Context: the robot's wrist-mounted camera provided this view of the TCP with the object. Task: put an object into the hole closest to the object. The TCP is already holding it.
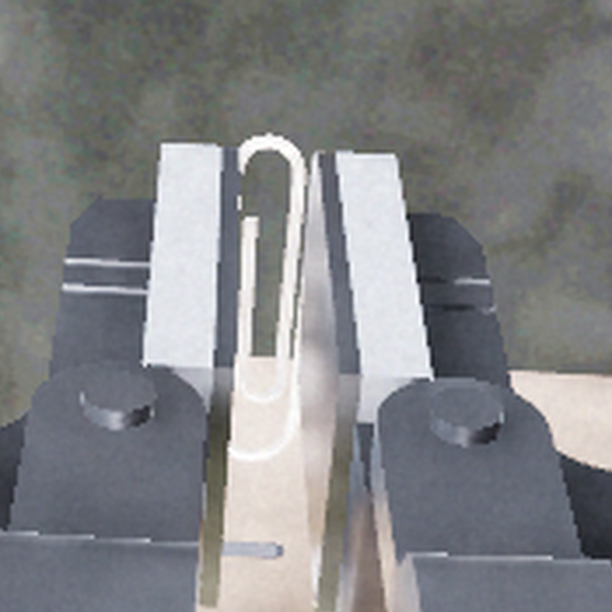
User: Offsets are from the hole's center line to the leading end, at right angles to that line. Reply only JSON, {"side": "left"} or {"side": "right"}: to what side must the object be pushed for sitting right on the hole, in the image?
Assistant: {"side": "left"}
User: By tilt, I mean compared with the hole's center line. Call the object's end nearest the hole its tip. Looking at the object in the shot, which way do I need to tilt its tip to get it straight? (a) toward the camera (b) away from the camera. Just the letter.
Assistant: b
